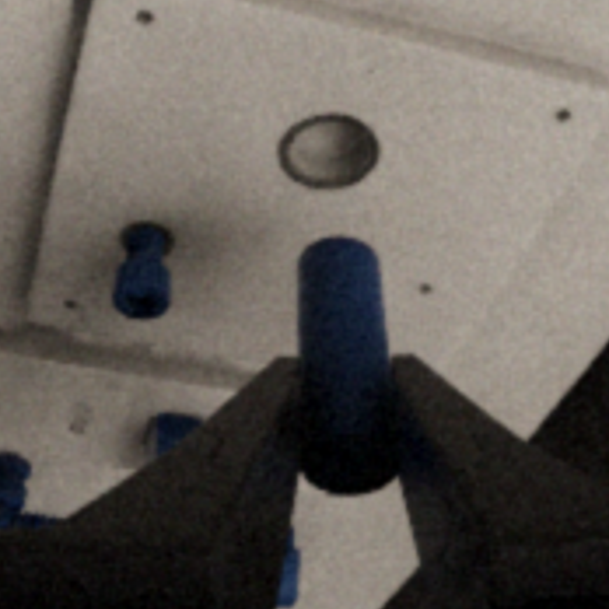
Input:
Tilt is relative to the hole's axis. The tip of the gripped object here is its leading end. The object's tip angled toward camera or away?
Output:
away
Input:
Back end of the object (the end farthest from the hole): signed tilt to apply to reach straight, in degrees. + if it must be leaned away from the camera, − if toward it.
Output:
8°
